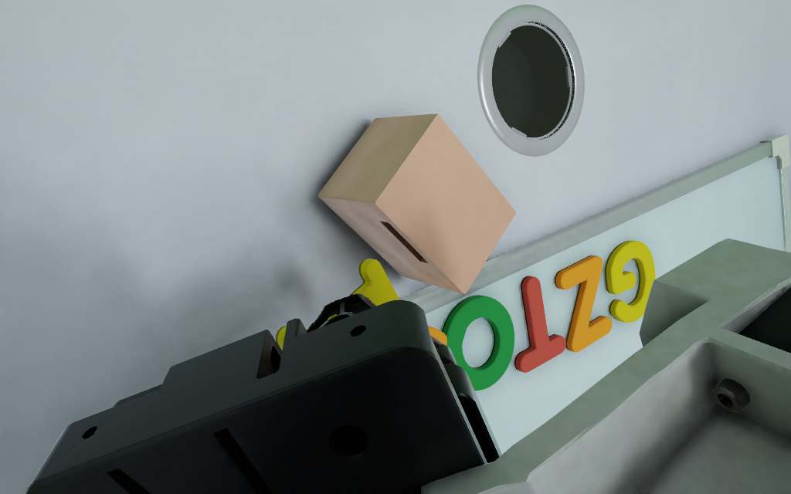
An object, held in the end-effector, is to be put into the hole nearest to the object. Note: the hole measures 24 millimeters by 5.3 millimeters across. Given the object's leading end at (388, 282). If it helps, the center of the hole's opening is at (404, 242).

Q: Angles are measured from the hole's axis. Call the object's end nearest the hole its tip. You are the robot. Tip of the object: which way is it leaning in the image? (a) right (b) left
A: a
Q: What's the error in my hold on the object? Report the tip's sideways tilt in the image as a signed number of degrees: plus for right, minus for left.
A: 12°
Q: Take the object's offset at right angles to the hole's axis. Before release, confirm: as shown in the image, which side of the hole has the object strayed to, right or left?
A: Right
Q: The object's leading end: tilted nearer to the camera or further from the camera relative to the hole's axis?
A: further
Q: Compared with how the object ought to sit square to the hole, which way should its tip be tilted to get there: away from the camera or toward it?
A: Toward it
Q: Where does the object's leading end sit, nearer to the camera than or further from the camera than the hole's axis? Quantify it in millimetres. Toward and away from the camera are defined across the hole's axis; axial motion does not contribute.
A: further, 0.4 mm
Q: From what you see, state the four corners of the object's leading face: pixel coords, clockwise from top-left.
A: (371, 256), (379, 256), (404, 307), (396, 306)
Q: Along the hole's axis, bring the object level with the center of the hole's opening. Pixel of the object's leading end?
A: (411, 247)
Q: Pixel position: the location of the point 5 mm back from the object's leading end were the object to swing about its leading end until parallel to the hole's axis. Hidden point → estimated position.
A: (380, 294)
